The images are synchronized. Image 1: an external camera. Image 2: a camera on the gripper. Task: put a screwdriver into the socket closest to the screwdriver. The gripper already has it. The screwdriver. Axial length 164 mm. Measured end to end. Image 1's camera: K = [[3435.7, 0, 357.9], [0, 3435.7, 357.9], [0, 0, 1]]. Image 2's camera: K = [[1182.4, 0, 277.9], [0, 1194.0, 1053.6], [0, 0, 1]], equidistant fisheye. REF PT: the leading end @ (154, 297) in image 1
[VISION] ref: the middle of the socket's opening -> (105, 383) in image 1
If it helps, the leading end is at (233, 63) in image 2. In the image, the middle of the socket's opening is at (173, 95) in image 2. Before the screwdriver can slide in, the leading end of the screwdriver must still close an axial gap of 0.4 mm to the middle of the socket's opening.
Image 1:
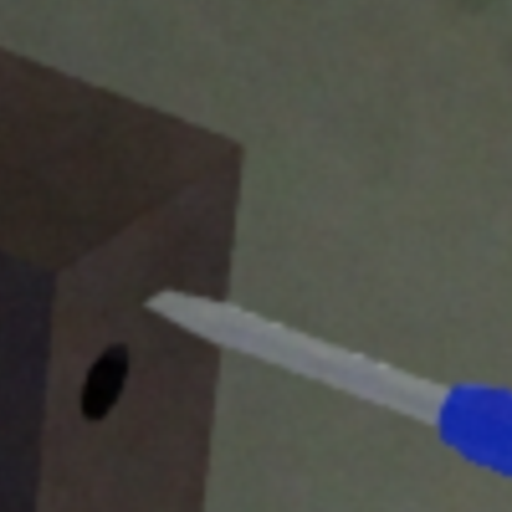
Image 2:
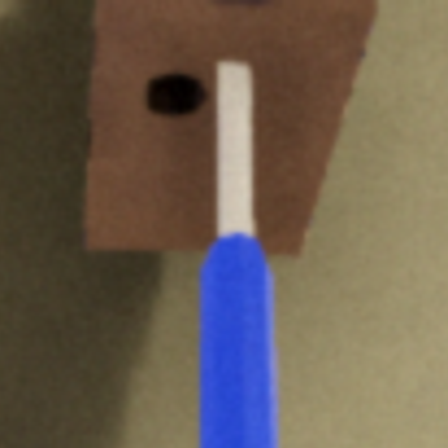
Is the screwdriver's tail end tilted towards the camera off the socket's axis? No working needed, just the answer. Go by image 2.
yes
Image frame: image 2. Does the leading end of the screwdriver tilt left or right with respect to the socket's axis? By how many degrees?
right, 1 degree
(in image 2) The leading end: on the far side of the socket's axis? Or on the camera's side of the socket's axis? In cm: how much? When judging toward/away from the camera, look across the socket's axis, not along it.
camera's side, 0.5 cm
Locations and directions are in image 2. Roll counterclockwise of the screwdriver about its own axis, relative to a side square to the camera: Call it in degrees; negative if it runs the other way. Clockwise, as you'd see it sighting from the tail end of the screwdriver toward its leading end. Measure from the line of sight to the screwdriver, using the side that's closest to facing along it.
-8
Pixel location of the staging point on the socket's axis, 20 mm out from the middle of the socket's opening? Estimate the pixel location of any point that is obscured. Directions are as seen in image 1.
(323, 478)
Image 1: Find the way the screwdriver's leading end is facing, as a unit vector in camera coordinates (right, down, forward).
[-0.85, -0.32, 0.42]
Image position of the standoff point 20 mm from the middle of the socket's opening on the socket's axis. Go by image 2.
(172, 232)
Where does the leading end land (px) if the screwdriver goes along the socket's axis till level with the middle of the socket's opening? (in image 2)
(233, 61)
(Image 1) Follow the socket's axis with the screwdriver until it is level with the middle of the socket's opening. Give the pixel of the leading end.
(149, 295)
